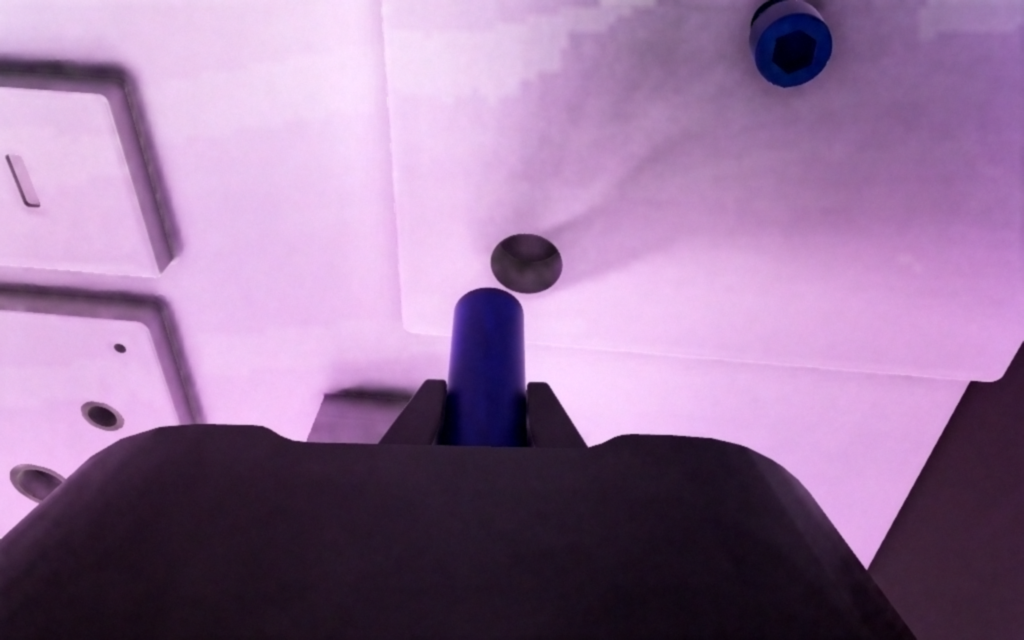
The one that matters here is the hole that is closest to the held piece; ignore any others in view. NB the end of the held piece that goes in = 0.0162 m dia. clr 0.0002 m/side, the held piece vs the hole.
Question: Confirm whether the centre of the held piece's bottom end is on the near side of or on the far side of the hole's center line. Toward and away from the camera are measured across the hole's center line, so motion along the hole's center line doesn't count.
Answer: far side
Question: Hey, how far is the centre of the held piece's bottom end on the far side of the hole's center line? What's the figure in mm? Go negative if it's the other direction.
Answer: 7.2
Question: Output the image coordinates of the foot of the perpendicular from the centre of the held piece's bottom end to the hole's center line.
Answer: (522, 294)
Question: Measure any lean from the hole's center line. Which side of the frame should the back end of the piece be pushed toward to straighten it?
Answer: Left
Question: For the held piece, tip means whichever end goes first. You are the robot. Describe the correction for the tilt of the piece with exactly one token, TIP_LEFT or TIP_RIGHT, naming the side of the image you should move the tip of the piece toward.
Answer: TIP_RIGHT
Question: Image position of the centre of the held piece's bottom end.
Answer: (488, 314)
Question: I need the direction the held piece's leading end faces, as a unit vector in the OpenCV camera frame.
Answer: [0.01, -0.62, 0.79]
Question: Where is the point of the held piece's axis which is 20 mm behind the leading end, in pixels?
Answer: (486, 373)
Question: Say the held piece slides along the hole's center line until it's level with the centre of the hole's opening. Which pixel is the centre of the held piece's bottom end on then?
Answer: (494, 284)
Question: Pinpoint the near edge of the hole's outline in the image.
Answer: (531, 234)
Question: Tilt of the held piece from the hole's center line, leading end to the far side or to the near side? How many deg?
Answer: 1 deg to the far side
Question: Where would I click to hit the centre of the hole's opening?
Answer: (526, 264)
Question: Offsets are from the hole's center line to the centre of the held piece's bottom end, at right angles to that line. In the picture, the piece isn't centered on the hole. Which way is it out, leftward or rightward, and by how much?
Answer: Leftward, 6.8 mm
